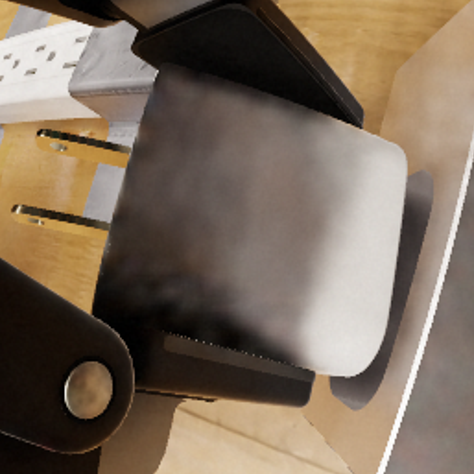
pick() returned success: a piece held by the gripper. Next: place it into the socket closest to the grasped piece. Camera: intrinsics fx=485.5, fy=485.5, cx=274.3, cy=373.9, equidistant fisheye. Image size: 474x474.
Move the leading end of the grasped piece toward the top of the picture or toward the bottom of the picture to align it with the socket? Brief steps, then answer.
Leading end at (355, 259), socket at (376, 287)
Gap along the axis ≈ 5.0 mm
Pushed straight in, it lands at (380, 268)
Its miss has a component of 19.1 px toward the top of the picture
Scale that way ≈ 5.47 px/mm
Offset = 19.1 / 5.47 = 3.5 mm
=> down
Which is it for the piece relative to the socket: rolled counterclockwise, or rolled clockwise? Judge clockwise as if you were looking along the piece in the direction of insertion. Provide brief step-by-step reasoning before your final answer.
Across its leading end, its midline runs from (336, 376) to (370, 157)
Matched to the socket, that would run from (327, 373) to (381, 152)
So it's rolled about 10° counterclockwise
=> counterclockwise
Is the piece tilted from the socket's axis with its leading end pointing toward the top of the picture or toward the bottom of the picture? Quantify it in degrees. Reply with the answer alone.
1 deg up
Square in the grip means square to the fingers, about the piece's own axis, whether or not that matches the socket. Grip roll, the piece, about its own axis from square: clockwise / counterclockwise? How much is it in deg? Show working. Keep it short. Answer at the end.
Across its leading end, its midline runs from (336, 376) to (370, 157)
Square in the fingers, that would run from (335, 375) to (372, 156)
So it's rolled about 1° counterclockwise
=> 1 deg counterclockwise
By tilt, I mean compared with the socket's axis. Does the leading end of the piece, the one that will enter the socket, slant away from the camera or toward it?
away
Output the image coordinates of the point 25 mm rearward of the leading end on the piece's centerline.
(222, 219)
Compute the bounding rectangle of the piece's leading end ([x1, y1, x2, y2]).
[310, 146, 408, 377]
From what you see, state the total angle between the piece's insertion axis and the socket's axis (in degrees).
10
